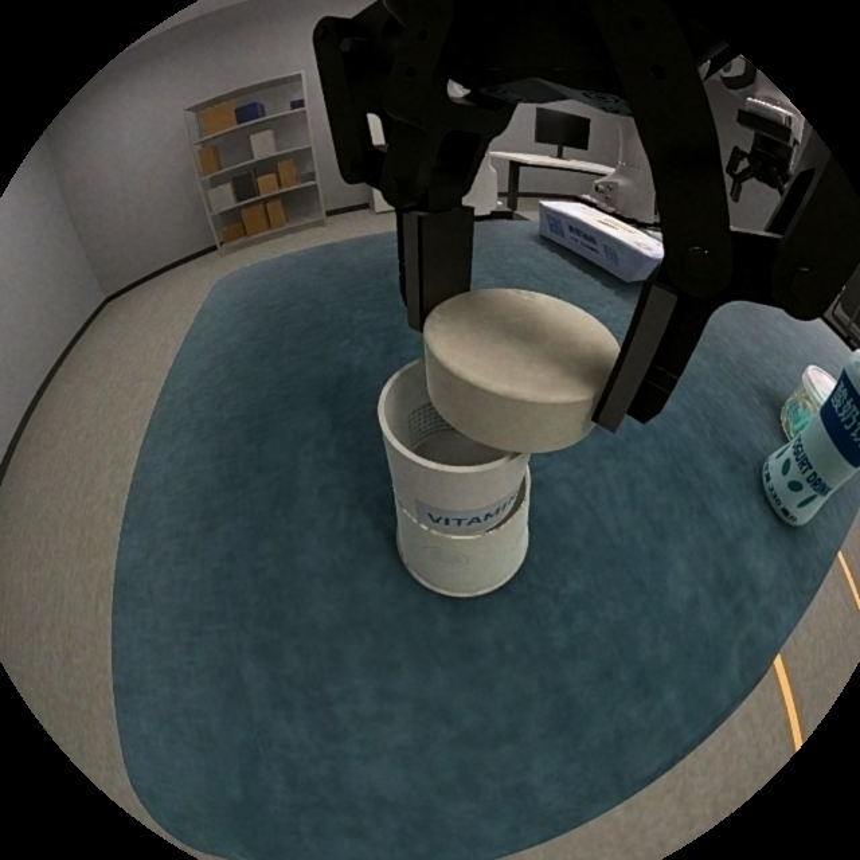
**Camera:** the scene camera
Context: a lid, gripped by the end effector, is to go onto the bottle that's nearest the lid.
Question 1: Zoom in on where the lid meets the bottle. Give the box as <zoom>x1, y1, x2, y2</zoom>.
<zoom>340, 240, 760, 660</zoom>
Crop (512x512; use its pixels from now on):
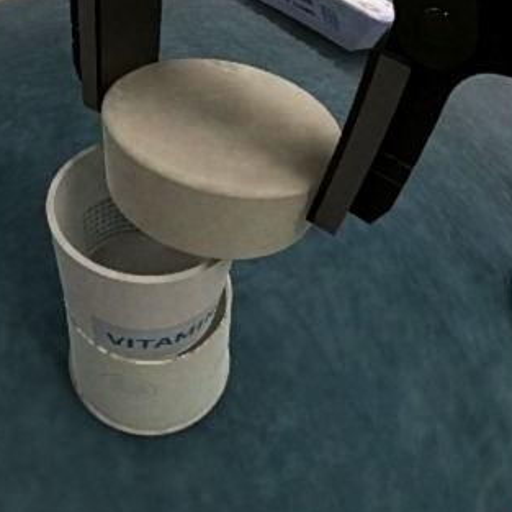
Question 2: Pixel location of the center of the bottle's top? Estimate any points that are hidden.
x=146, y=196
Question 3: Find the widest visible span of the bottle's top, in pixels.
200
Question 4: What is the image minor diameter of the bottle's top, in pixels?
147
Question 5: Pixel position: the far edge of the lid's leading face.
x=215, y=118
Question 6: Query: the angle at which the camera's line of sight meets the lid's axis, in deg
51
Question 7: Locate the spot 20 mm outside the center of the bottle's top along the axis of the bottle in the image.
x=149, y=129
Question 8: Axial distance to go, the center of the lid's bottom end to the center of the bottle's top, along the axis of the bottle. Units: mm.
3 mm
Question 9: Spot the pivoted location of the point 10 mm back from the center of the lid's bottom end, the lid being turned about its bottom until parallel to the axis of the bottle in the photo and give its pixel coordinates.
x=220, y=143
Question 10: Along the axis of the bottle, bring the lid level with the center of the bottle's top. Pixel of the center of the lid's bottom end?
x=212, y=183
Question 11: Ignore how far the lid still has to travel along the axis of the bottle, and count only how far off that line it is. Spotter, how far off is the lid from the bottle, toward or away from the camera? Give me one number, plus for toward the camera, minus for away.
-8 mm
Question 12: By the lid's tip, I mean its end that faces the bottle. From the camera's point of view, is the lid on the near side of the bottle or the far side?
The far side.
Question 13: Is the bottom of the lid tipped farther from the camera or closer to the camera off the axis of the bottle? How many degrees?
3° closer
